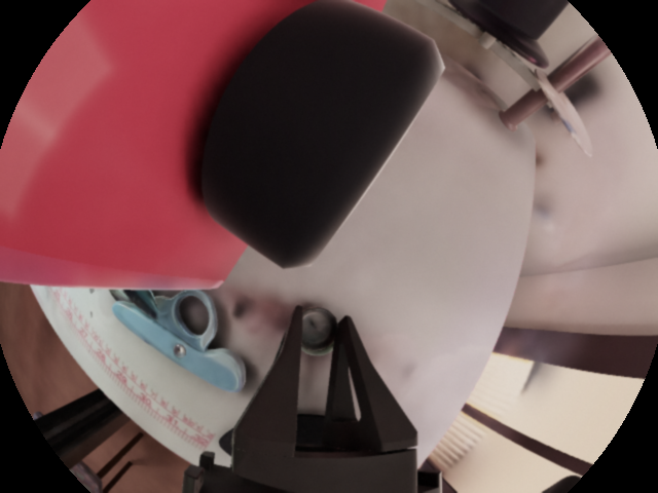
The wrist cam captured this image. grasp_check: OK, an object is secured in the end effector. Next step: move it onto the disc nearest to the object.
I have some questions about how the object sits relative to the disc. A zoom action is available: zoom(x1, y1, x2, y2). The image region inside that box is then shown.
zoom(250, 290, 370, 410)
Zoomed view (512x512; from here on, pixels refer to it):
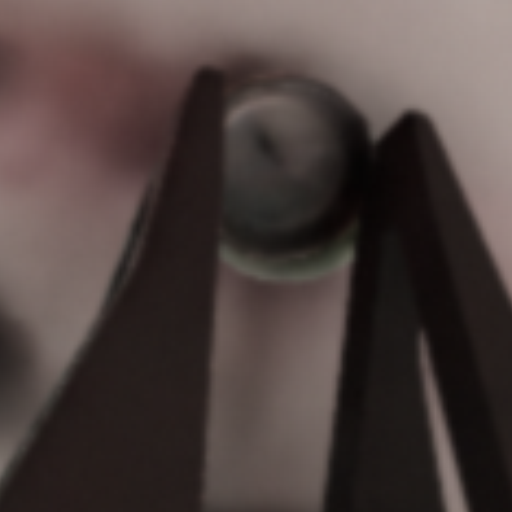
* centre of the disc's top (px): (290,186)
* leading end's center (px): (279,165)
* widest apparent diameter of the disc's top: 202 px
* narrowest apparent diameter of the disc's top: 191 px
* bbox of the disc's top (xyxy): [189, 87, 389, 282]
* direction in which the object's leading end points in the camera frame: [-0.25, 0.09, 0.96]
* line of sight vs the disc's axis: 13 deg
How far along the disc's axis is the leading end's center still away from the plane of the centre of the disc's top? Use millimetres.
Unclear from nearly end-on: about 0 to 9 mm. A side view would help.
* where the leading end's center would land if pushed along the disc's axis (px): (276,160)
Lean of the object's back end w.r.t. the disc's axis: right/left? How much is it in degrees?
right, 5 deg
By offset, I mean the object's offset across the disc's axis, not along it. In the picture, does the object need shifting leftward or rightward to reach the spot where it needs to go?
It needs shifting rightward.
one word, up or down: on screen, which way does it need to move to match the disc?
down
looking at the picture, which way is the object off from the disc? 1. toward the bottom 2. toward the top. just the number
2
